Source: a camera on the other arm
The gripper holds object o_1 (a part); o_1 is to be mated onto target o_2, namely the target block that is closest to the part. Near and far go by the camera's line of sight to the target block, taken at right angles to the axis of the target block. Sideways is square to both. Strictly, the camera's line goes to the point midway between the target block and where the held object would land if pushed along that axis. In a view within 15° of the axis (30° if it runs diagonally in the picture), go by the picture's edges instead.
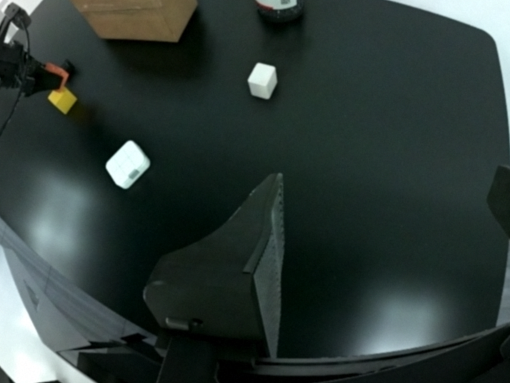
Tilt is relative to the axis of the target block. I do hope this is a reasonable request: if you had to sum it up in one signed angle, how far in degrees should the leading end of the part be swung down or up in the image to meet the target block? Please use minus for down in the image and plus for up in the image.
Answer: -19°

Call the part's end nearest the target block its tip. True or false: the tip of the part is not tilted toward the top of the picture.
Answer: False

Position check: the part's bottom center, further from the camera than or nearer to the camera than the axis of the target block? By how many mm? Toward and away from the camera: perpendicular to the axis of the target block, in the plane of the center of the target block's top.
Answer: Unclear from this view: somewhere between 5 mm nearer and 10 mm further. A closer look or another angle would help.

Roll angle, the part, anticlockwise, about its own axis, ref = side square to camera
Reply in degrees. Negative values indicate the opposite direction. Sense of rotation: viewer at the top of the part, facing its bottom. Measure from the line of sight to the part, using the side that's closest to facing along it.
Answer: -9

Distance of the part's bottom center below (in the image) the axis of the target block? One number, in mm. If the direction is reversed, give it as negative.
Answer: -20

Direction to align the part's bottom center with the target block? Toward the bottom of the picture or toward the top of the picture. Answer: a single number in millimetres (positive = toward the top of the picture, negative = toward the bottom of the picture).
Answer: -20

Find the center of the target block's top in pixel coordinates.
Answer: [57, 93]

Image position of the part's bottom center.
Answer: [61, 80]

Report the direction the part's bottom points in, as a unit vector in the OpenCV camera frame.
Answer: [0.18, 0.14, 0.97]

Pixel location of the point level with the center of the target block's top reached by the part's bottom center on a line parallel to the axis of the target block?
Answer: [64, 84]
